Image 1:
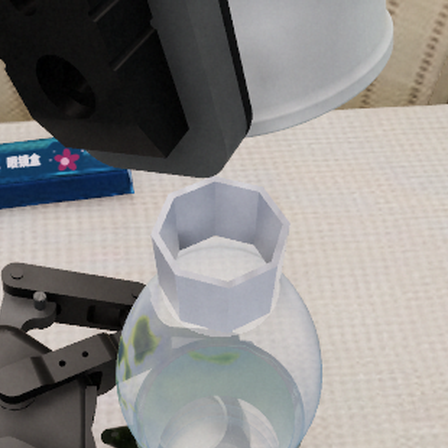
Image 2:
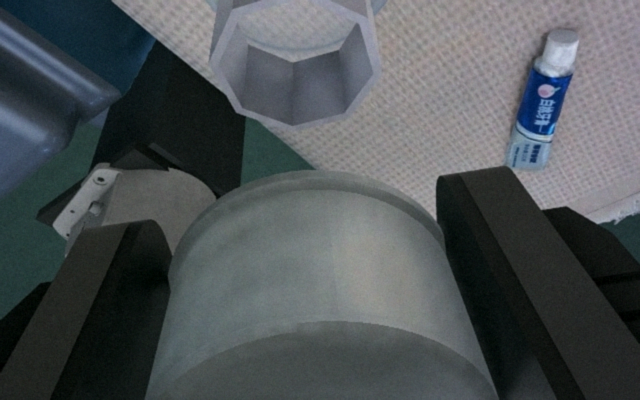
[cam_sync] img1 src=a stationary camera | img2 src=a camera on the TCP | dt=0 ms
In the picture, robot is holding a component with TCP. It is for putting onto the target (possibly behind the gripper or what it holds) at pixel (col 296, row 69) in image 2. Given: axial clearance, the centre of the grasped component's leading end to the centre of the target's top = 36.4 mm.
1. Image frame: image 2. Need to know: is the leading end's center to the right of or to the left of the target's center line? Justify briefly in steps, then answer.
Leading end at (313, 291), target at (296, 69)
Gap along the axis ≈ 36.4 mm
Pushed straight on, it lands at (307, 96)
Its miss has a component of 10.6 px to the right
Scale that way ≈ 6.26 px/mm
Offset = 10.6 / 6.26 = 1.7 mm
So: right

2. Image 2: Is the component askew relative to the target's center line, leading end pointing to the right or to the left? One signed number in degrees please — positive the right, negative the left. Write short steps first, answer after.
Leading end at (313, 291)
10 mm back along its center line: (317, 356)
If it were straight, that would be at (315, 372)
The difference has a component of 1.4 px to the right
At about 9.33 px/mm, that's 1.4 / 9.33 = 0.2 mm
Its back end leans asin(0.2 / 10) = 1° that way, so its leading end points to the left
So: -1

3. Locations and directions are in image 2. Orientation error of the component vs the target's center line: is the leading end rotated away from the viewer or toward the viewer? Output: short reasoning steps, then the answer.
If it were straight, the component would be seen about 60° from end-on
It's seen about 42° from end-on
Its back end leans 60 - 42 = 18° toward the viewer, so its leading end points away from the viewer
So: away

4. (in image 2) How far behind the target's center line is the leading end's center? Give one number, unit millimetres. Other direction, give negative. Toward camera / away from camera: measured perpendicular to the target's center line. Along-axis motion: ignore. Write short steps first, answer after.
Image 2: leading end at (313, 291), target at (296, 69)
Image 1: leading end at (261, 65), target at (221, 228)
Let g be the gap along the axis, d the offset away from image 2's camera, and s the offset to the right in image 2
s ≈ 1.7 mm
In image 2 it looks 26.1 mm out along the axis: 0.6 g + 0.8 d - 0.01 s = 26.1
In image 1 it looks 21.5 mm out along the axis: 0.62 g - 0.44 d + 0.65 s = 21.5
Solving: g = 36.6 mm, d = 5.2 mm
So: +5.2
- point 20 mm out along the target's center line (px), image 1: (221, 149)
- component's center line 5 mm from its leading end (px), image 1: (253, 26)
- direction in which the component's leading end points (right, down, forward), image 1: [0.23, 0.59, 0.77]
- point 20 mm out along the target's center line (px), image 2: (297, 162)
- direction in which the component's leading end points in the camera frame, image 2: [-0.05, -0.54, 0.84]
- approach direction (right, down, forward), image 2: [-0.03, -0.77, 0.63]
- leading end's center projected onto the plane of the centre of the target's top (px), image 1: (248, 235)

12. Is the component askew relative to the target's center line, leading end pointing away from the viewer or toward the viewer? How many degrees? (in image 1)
11° toward

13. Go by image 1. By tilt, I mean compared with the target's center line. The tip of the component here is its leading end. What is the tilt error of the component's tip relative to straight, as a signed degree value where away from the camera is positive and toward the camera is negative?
-11°
